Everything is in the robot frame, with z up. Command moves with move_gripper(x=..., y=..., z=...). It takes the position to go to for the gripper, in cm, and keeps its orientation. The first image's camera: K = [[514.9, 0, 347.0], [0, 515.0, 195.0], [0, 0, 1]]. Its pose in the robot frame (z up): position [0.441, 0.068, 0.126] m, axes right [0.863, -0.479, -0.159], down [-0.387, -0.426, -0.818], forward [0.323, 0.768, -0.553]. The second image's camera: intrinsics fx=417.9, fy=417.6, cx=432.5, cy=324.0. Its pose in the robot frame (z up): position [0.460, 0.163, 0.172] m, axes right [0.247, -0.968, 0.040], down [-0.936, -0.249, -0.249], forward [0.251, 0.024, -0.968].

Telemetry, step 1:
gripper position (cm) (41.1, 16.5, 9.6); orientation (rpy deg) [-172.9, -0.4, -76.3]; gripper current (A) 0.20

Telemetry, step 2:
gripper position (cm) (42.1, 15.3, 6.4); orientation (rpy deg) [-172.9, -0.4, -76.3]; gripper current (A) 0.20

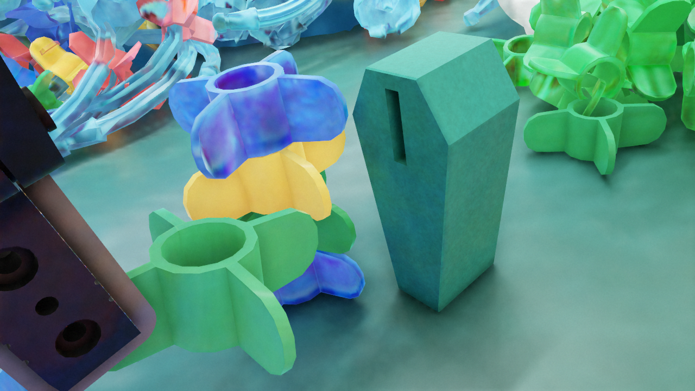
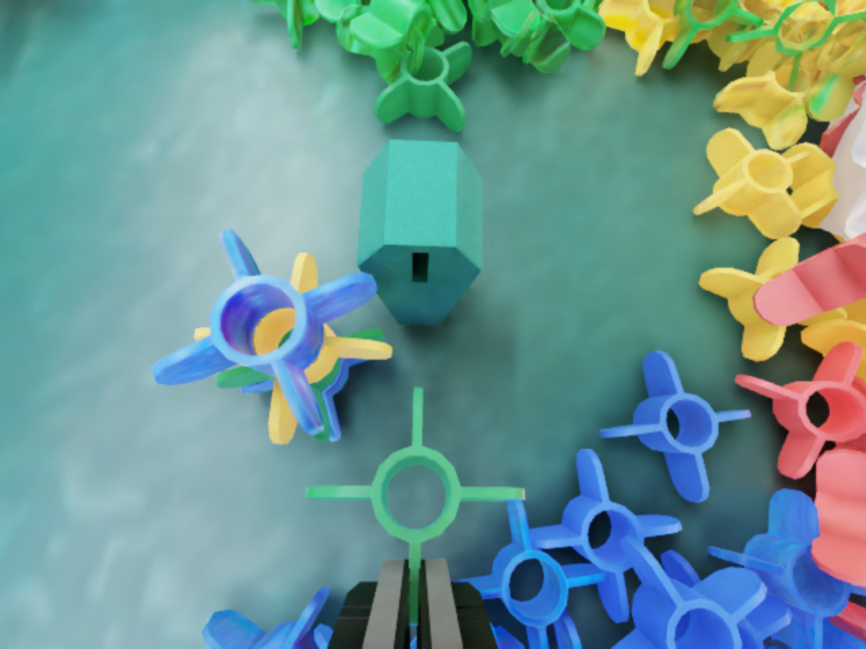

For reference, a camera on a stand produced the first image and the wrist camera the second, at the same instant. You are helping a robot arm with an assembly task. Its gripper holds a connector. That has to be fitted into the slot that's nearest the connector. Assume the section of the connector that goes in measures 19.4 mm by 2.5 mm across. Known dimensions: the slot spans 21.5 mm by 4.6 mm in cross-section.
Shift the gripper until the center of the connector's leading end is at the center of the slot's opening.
move_gripper(x=45.2, y=16.1, z=7.8)
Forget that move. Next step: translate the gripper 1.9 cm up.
move_gripper(x=42.1, y=15.3, z=8.3)
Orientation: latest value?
[-172.9, -0.4, -76.3]
